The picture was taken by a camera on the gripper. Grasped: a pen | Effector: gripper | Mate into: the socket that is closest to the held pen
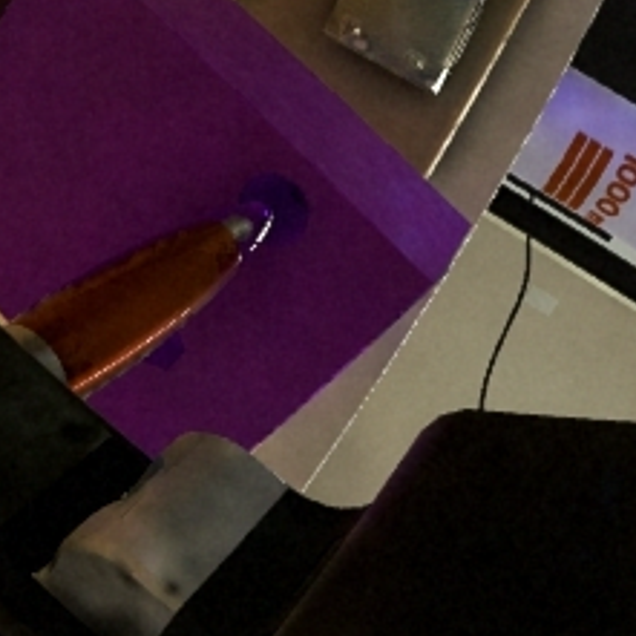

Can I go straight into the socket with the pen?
No. Tilt the pen's back end 7 degrees right and 7 degrees up in the image, pivoting on its leading end. Shift the pen 1 mm right. Then slide it straight in.
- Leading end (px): (263, 213)
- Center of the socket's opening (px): (272, 210)
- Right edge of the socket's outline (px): (308, 215)
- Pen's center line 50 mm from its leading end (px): (48, 355)
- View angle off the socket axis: 27 degrees
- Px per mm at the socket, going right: 5.8
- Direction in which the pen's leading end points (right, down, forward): [0.55, -0.28, 0.78]
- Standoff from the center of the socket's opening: 2 mm
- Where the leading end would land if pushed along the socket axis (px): (268, 210)
